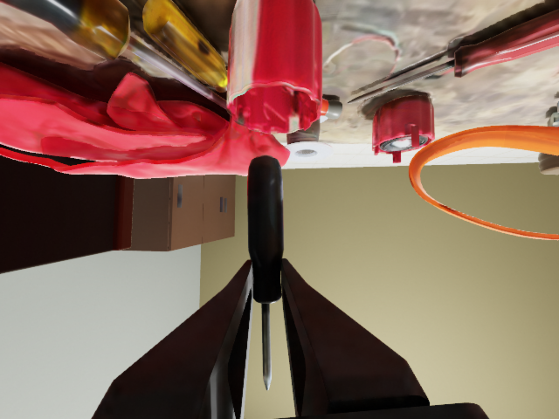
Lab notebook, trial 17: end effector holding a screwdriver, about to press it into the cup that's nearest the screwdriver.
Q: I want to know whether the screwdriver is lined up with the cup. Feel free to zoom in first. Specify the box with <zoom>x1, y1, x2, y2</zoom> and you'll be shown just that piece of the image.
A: <zoom>110, 10, 410, 310</zoom>
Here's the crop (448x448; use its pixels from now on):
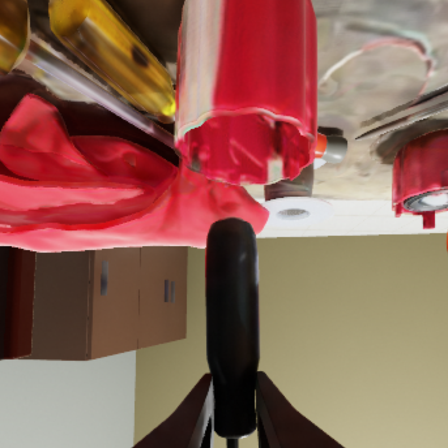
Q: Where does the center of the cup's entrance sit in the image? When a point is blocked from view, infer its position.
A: [246, 156]
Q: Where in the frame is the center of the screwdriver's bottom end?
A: [231, 220]
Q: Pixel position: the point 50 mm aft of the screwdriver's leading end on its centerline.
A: [234, 348]
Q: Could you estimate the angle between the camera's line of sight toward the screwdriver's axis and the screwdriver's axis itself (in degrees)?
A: 71.3°
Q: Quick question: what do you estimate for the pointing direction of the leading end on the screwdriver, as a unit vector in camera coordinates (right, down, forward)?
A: [-0.03, -1.00, 0.07]
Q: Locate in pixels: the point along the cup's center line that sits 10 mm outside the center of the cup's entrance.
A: [246, 183]
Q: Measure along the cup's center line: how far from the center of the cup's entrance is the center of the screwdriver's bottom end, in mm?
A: 20 mm
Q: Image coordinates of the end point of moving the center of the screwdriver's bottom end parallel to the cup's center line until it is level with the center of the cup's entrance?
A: [231, 170]
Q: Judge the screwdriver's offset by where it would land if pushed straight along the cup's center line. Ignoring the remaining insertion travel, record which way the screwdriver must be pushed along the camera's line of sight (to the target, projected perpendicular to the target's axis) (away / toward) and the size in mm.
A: Toward, 11 mm
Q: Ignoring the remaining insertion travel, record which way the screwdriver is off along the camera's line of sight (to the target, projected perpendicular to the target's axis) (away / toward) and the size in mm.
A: Away, 11 mm
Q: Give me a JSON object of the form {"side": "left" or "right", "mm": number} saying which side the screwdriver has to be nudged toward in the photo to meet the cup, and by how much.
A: {"side": "right", "mm": 6}
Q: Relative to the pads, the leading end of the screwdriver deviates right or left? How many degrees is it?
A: right, 0.1°
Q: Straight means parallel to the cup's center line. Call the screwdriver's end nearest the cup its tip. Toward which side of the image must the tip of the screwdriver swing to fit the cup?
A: Right
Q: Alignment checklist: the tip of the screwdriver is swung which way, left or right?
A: left
